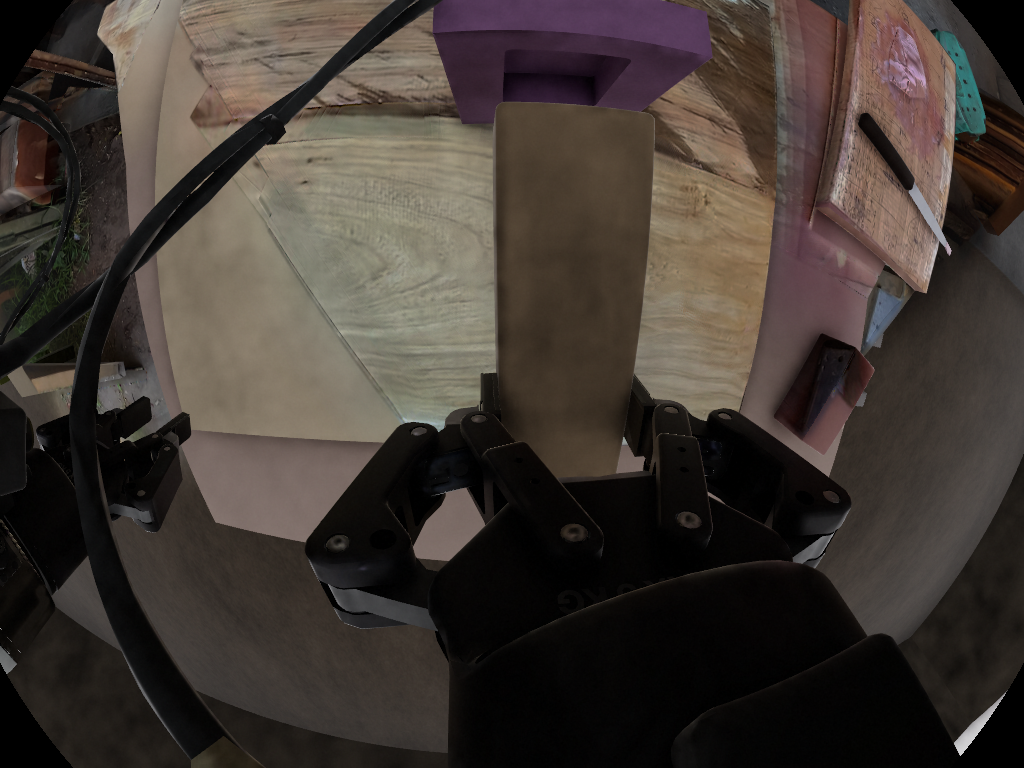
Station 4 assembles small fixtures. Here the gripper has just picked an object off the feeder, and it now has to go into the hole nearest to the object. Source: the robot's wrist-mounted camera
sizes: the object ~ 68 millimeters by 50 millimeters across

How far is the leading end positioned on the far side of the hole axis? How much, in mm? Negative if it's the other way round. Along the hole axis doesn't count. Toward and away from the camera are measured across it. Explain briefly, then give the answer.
Leading end at [560, 119], hole at [558, 81]
Gap along the axis ≈ 30.6 mm
Pushed straight in, it lands at [558, 51]
Its miss has a component of 30.0 px nearer to the camera
Scale that way ≈ 0.87 px/mm
Offset = 30.0 / 0.87 = 34.5 mm
Answer: -34.5

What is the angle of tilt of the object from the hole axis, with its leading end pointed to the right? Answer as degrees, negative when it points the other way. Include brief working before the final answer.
Leading end at [560, 119]
50 mm back along its center line: [558, 244]
If it were straight, that would be at [560, 245]
The difference has a component of 2.7 px to the left
At about 2.59 px/mm, that's 2.7 / 2.59 = 1.0 mm
Its back end leans asin(1.0 / 50) = 1° that way, so its leading end points to the right
Answer: 1

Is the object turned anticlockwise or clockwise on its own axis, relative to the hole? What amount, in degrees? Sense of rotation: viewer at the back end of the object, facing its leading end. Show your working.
Across its leading end, its midline runs from [494, 118] to [622, 125]
Matched to the hole, that would run from [494, 118] to [623, 124]
So it's rolled about 1° clockwise
Answer: Clockwise, 1°

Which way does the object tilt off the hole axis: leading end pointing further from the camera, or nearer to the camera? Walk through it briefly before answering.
If it were straight, the object would be seen about 73° from end-on
It's seen about 80° from end-on
Its back end leans 80 - 73 = 7° further from the camera, so its leading end points nearer to the camera
Answer: Nearer
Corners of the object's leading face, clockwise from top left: [496, 100], [656, 112], [599, 134], [493, 129]
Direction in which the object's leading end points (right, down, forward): [0.00, -0.88, -0.47]
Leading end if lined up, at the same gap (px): [559, 140]
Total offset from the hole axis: 34.3 mm
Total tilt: 7°
